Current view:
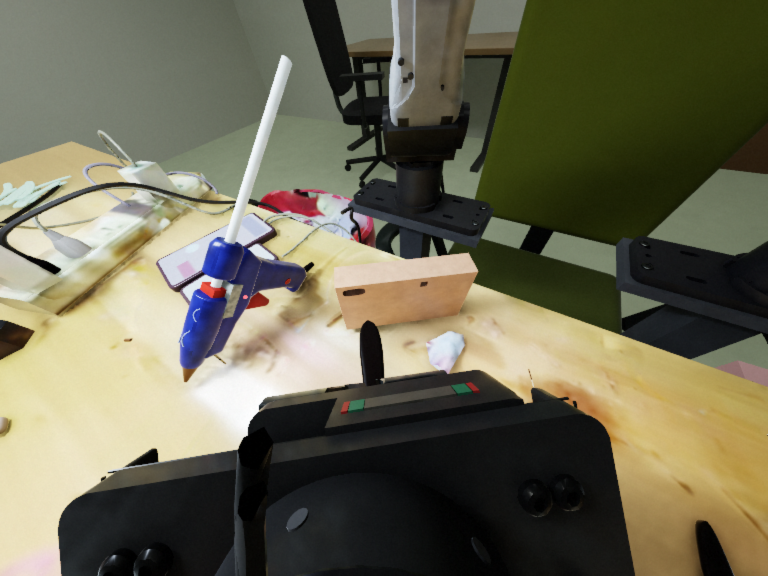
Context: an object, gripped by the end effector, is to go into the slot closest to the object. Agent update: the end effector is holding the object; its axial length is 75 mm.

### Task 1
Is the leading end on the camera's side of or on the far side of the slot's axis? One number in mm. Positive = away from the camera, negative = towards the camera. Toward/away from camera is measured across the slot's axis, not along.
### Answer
1.8
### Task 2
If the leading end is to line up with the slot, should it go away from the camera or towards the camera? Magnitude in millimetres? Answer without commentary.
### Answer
Towards, 1.8 mm
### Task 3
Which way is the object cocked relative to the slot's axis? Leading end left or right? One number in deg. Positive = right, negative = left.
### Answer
1
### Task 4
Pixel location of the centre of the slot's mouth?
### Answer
(354, 292)
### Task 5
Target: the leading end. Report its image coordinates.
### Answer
(368, 321)
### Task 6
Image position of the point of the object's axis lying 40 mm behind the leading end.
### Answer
(373, 376)
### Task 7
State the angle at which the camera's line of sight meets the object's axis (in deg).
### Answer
62°
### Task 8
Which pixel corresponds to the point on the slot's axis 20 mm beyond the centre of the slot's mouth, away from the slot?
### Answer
(355, 313)
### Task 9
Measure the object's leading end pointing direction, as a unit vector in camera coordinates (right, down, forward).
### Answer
[-0.12, -0.80, 0.59]
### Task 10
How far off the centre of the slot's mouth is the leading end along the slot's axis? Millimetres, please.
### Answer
27.8 mm
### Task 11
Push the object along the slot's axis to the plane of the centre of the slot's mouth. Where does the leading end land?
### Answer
(364, 292)
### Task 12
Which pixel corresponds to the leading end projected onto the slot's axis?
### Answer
(356, 321)
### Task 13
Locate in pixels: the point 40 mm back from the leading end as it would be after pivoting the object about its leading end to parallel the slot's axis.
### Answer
(374, 375)
